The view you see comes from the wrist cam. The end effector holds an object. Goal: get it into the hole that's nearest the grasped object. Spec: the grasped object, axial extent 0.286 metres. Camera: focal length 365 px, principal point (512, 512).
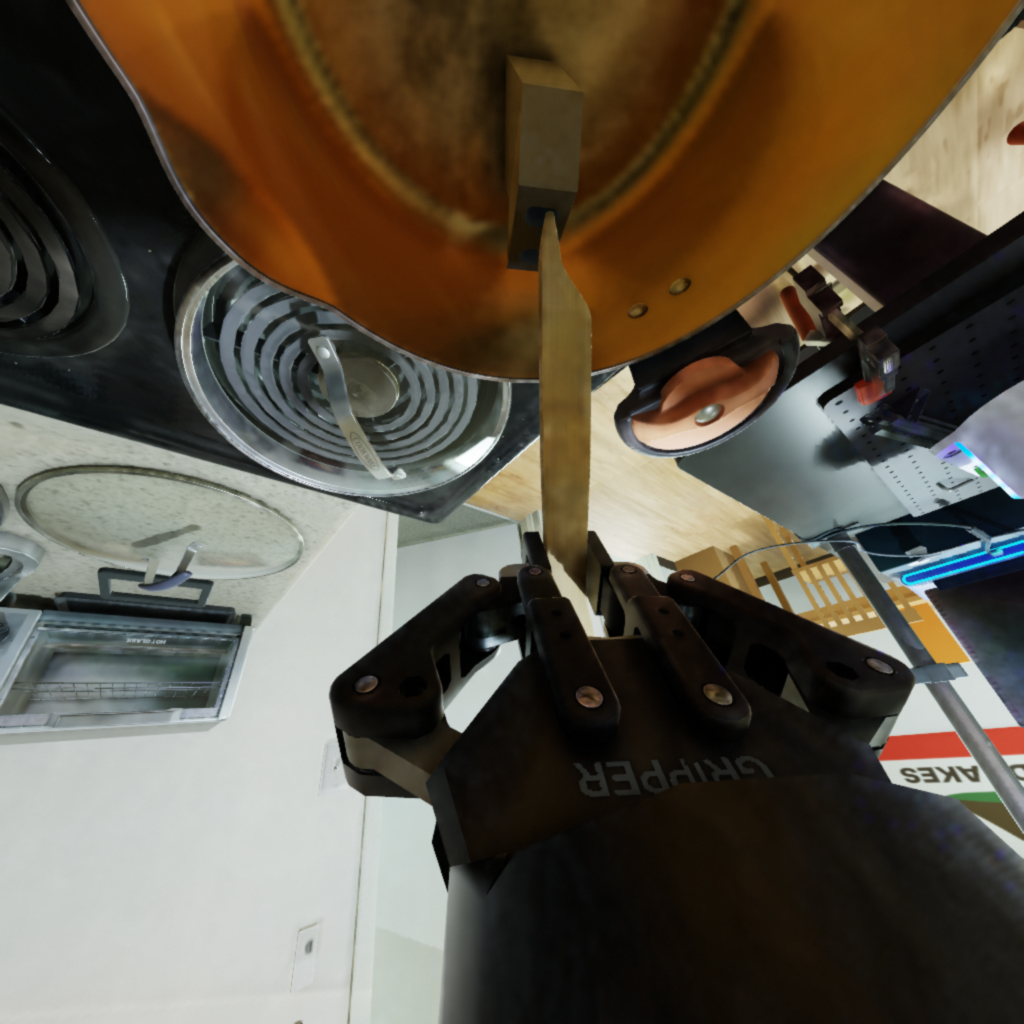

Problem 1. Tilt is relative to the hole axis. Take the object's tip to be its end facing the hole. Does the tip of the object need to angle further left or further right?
Further right

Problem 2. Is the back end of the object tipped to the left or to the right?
right

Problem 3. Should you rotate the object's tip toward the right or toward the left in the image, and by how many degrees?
Toward the right, 3°

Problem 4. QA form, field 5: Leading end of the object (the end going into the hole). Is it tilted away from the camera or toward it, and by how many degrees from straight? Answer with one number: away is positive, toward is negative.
5°

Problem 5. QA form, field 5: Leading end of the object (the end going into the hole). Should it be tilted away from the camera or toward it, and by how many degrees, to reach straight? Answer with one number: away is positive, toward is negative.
-5°

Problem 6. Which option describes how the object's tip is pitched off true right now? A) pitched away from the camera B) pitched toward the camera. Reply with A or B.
A

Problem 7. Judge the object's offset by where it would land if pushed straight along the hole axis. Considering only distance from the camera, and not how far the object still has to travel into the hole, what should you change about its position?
Move it farther from the camera

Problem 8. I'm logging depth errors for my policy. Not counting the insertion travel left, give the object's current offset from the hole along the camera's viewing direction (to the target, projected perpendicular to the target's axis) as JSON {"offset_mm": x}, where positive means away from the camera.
{"offset_mm": -3.8}

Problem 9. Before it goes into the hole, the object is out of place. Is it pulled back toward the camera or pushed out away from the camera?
Pulled back

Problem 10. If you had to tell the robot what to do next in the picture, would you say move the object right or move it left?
I'd say move it left.

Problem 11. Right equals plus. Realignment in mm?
-3.3 mm
